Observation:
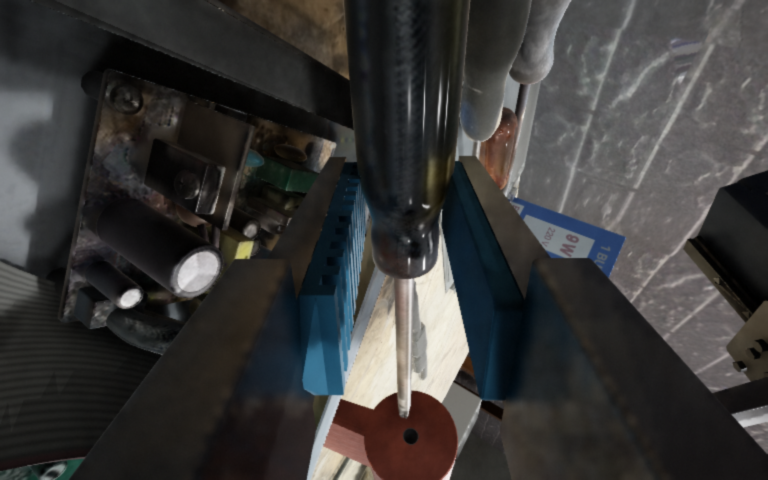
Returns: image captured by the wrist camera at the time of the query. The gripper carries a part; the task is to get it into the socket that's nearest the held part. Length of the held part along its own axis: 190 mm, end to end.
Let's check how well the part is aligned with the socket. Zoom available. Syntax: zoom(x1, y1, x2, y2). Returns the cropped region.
zoom(360, 360, 460, 460)
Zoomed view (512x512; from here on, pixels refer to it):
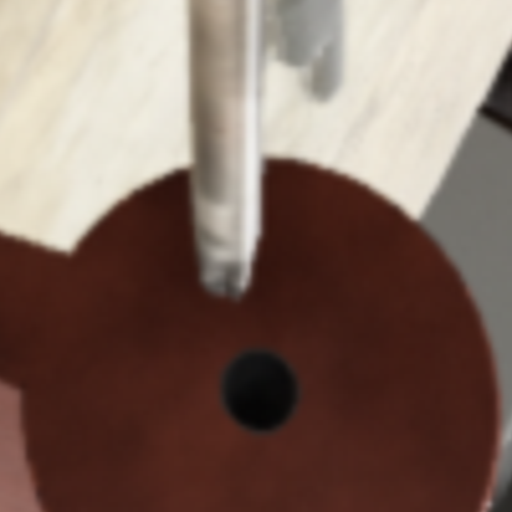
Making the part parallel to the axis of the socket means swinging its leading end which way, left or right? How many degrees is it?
Right, 1.2 degrees
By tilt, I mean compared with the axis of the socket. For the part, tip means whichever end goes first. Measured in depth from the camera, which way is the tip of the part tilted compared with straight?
Toward the camera
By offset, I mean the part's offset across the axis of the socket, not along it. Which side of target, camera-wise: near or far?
Far.
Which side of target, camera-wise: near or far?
Far.
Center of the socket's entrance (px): (259, 390)
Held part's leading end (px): (227, 287)
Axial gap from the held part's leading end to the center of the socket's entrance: 10 mm
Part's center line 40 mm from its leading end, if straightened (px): (216, 86)
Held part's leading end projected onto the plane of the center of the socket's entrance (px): (229, 328)
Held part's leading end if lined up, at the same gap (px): (258, 352)
